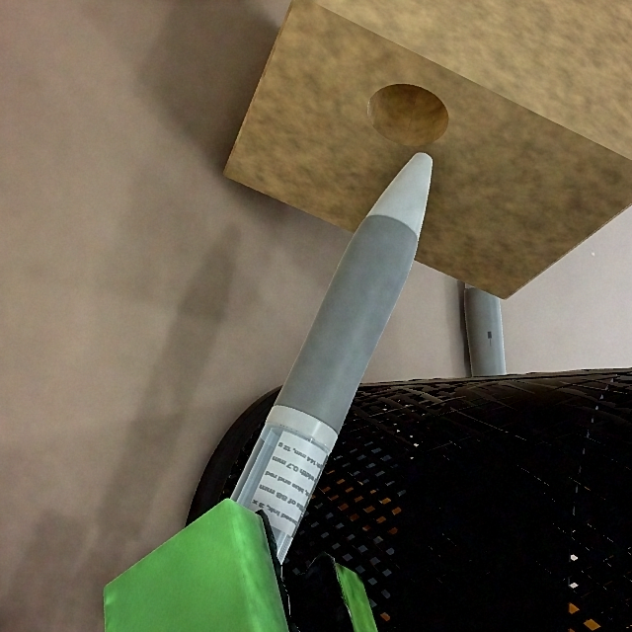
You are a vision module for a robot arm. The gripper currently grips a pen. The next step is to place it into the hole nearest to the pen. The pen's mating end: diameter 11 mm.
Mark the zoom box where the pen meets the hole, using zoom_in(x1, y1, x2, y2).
zoom_in(250, 60, 560, 370)
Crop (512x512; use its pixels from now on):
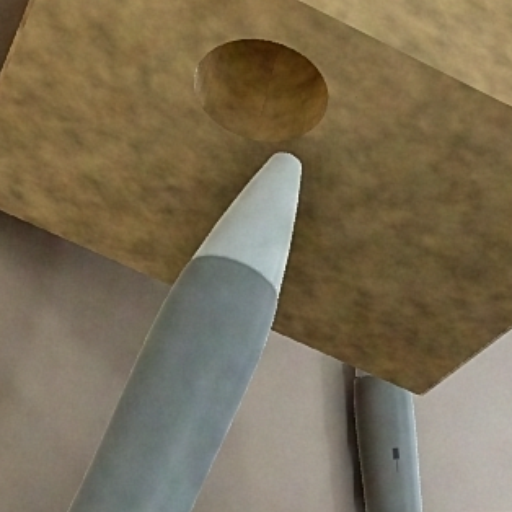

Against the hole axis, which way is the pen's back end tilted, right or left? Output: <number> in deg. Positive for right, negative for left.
-8

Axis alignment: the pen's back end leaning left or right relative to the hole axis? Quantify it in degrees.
left, 8 deg

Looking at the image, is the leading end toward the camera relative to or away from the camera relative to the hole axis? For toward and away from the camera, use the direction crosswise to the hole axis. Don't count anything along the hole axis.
away

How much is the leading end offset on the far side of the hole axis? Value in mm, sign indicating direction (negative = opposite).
3.4

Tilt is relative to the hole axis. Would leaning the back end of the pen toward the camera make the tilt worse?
No

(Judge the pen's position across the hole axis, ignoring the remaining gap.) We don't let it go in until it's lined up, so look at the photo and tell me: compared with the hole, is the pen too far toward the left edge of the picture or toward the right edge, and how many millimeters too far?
Toward the right edge, 4.6 mm

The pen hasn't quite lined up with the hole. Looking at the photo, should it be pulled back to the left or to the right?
It should be pulled back to the left.
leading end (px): (287, 161)
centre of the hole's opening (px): (260, 92)
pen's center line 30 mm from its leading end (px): (176, 405)
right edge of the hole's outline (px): (327, 109)
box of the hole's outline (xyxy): [194, 39, 328, 141]
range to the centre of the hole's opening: 13.5 cm
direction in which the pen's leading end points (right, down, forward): [0.40, -0.85, 0.34]
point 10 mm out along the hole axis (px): (240, 163)

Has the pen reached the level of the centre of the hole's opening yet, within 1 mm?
no
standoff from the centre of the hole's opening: 5.2 mm
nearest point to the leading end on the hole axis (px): (250, 128)
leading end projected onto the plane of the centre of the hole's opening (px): (296, 126)
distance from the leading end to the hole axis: 5.7 mm
